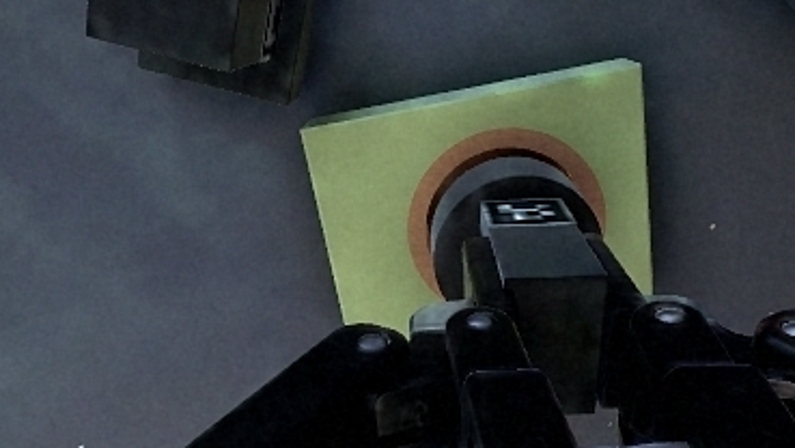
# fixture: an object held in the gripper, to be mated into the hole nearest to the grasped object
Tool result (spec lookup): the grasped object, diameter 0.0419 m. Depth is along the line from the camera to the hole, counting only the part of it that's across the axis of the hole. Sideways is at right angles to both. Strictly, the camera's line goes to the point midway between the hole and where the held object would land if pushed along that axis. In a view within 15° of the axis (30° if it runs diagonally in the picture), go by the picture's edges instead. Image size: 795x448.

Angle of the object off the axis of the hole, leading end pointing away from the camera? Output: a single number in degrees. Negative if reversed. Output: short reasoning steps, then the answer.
Leading end at (508, 234)
50 mm back along its center line: (538, 311)
If it were straight, that would be at (530, 300)
The difference has a component of 12.9 px away from the camera
At about 4.38 px/mm, that's 12.9 / 4.38 = 2.9 mm
Its rear end leans asin(2.9 / 50) = 3° that way, so its leading end points towards the camera
So: -3

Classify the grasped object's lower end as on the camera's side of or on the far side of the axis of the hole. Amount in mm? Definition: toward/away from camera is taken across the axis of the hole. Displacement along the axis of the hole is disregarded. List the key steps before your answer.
Leading end at (508, 234), hole at (505, 229)
Gap along the axis ≈ 6.4 mm
Pushed straight in, it lands at (506, 227)
Its miss has a component of 1.1 px towards the camera
Scale that way ≈ 3.47 px/mm
Offset = 1.1 / 3.47 = 0.3 mm
So: 0.3 mm to the camera's side

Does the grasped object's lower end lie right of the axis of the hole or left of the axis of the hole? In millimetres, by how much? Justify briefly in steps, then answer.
Leading end at (508, 234), hole at (505, 229)
Gap along the axis ≈ 6.4 mm
Pushed straight in, it lands at (506, 227)
Its miss has a component of 1.2 px right
Scale that way ≈ 3.68 px/mm
Offset = 1.2 / 3.68 = 0.3 mm
So: 0.3 mm right
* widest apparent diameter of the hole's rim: 164 px
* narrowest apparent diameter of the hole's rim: 153 px
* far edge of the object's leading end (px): (530, 300)
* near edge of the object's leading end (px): (485, 161)
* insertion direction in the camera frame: [0.06, -0.42, 0.91]
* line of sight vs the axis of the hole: 17°
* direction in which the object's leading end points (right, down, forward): [0.03, -0.46, 0.89]
